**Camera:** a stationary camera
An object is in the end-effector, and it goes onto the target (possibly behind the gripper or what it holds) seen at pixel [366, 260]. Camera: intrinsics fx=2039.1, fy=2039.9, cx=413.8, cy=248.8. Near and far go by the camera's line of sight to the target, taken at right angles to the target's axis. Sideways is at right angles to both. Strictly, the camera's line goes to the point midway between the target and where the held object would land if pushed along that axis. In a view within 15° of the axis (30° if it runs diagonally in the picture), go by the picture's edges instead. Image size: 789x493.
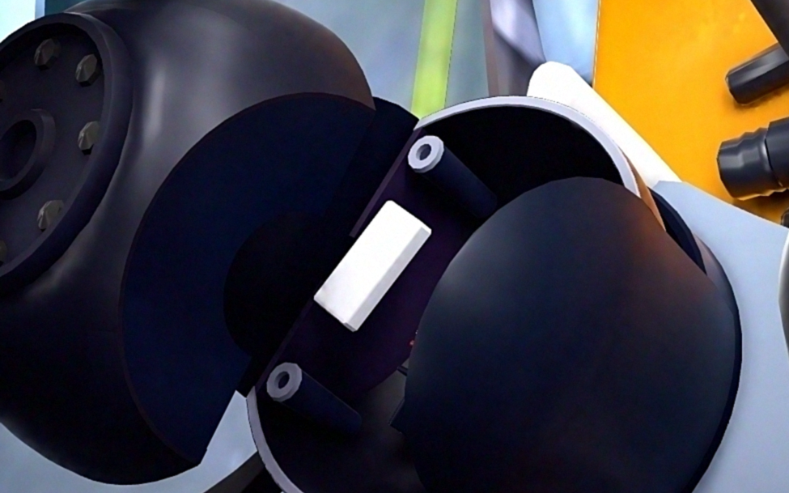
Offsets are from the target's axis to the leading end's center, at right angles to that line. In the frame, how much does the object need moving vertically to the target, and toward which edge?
19 mm, toward the top edge
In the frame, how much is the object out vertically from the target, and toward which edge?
19 mm, toward the bottom edge
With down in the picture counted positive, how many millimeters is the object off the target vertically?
19 mm
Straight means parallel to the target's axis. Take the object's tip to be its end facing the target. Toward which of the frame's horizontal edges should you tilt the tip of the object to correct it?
Toward the bottom edge
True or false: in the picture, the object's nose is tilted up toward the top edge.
True
